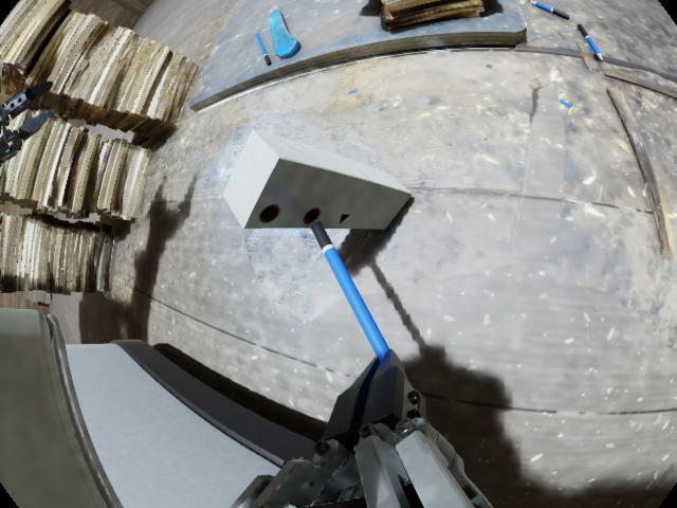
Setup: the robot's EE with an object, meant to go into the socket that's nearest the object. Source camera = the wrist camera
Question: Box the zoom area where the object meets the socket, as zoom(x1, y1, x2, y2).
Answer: zoom(260, 180, 370, 290)
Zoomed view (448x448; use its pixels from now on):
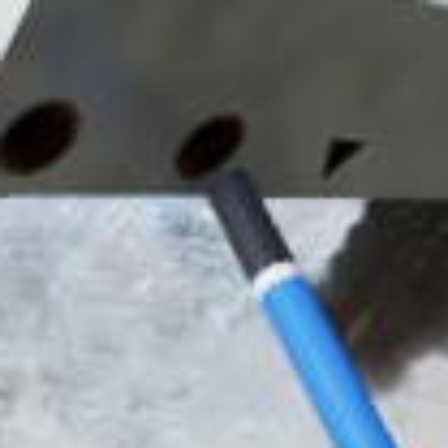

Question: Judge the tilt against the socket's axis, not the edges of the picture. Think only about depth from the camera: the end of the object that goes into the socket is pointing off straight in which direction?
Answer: Away from the camera

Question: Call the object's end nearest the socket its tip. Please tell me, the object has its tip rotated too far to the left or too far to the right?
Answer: Too far to the right.

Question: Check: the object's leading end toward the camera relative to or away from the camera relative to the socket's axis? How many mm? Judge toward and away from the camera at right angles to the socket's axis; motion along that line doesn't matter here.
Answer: away, 6.0 mm

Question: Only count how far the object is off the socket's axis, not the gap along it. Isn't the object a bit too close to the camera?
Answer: No

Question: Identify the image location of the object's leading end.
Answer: [223, 178]

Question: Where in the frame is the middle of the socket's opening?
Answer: [210, 147]

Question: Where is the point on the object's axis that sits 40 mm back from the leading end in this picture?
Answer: [335, 392]

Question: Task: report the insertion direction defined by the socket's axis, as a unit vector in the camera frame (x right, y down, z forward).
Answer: [-0.60, -0.70, 0.40]

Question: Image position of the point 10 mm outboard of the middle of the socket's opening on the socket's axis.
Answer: [248, 190]

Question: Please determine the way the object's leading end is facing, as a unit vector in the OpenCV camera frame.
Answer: [-0.42, -0.78, 0.47]

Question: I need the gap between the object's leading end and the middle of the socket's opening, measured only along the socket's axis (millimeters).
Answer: 2.0 mm

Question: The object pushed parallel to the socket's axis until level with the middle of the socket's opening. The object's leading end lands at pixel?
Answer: [216, 170]
